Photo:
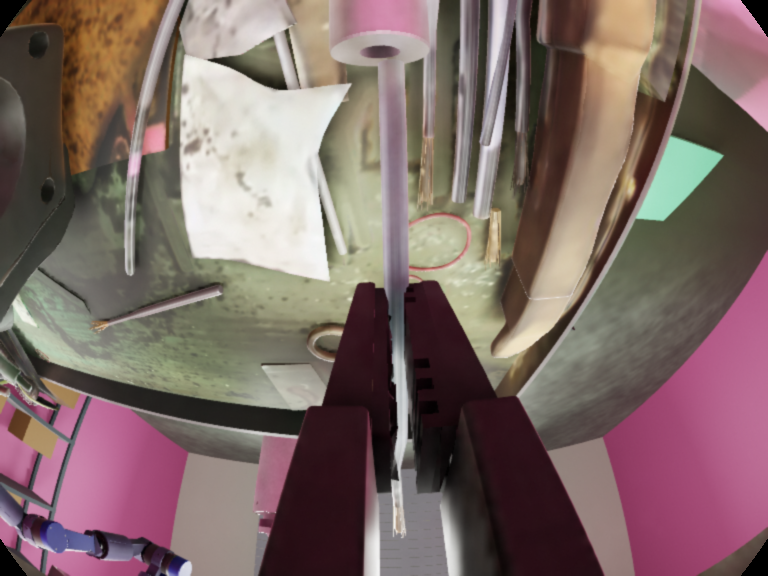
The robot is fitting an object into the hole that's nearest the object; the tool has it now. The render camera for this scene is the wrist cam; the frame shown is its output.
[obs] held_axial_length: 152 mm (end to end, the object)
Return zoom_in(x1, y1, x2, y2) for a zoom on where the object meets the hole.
zoom_in(310, 40, 480, 210)
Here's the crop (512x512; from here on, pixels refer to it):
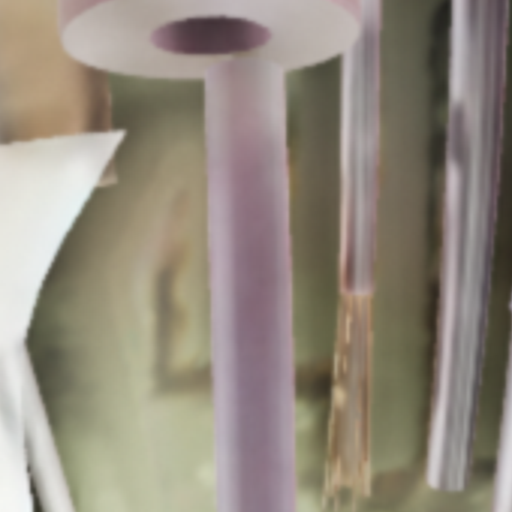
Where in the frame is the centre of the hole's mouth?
(210, 36)
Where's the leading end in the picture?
(243, 70)
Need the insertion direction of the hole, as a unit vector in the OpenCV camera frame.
[-0.03, -0.93, -0.38]
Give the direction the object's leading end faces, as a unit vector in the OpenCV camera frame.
[-0.03, -0.93, -0.36]
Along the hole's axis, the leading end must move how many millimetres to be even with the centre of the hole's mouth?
1.9 mm
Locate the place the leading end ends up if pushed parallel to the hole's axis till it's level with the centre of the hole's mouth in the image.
(242, 44)
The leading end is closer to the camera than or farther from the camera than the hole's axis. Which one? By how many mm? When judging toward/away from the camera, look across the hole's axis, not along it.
1.6 mm farther
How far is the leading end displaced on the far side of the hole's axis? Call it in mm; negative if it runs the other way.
+1.6
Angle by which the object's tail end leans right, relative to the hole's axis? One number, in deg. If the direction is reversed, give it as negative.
0
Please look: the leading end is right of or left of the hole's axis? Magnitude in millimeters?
1.9 mm right
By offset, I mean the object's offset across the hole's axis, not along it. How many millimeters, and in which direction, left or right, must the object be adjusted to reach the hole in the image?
1.9 mm, left
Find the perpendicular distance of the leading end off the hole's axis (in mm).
2.5
